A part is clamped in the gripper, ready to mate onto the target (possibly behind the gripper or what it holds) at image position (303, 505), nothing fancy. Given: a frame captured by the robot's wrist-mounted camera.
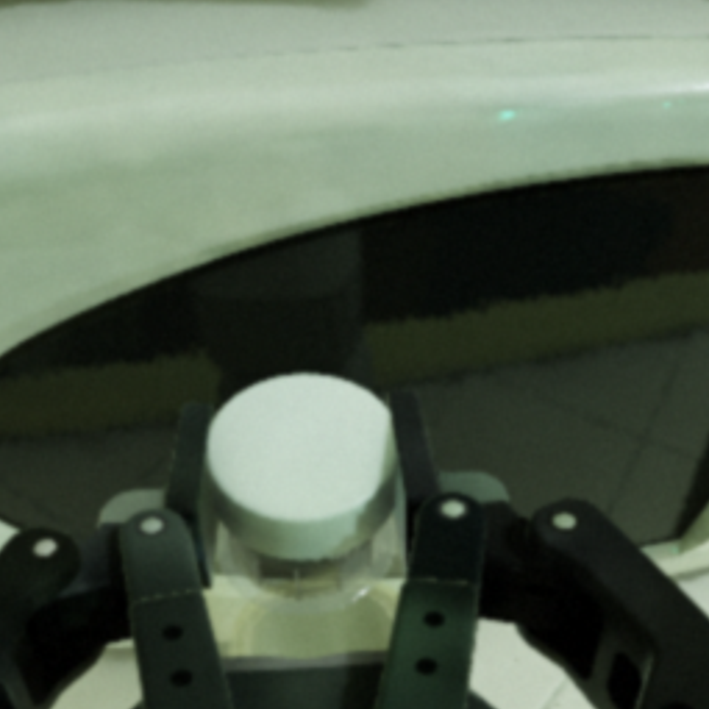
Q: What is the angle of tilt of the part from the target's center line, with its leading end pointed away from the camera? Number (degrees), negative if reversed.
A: 0.5
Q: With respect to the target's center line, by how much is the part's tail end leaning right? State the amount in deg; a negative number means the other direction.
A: 0.4
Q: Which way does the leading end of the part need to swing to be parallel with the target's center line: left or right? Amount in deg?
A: 0.4 deg right
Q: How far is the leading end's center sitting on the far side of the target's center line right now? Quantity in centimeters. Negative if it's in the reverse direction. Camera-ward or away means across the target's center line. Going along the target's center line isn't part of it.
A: 0.5
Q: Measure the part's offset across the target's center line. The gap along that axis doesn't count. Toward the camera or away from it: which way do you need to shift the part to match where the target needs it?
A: Toward
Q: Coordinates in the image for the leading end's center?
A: (304, 482)
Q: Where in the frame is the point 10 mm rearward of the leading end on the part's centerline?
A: (302, 452)
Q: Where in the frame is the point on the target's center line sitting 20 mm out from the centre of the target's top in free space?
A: (298, 443)
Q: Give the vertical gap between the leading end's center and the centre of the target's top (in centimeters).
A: 0.2
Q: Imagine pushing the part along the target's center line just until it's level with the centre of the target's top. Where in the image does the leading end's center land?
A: (304, 488)
